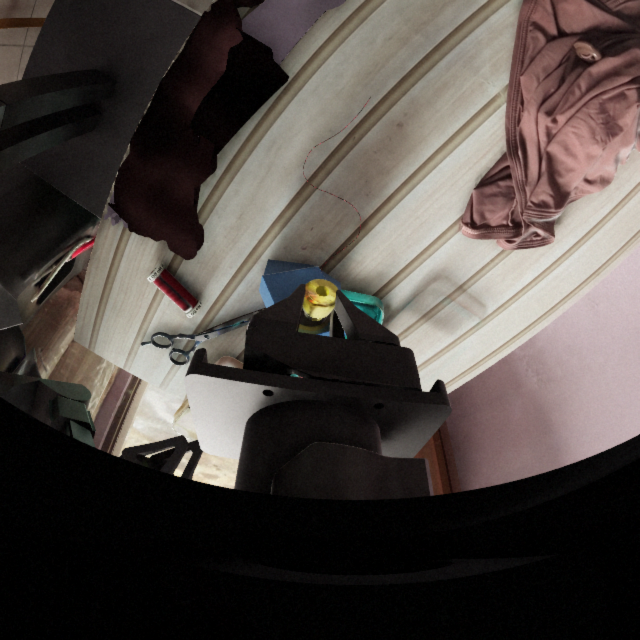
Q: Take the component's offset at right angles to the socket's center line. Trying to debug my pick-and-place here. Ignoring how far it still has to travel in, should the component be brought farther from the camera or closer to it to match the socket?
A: Farther

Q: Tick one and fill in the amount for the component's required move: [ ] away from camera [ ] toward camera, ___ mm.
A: Away from camera, 3.5 mm

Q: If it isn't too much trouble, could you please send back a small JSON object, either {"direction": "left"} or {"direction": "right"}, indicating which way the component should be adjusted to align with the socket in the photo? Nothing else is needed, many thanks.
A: {"direction": "left"}

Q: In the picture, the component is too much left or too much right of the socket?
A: Too much right

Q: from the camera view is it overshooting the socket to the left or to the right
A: to the right
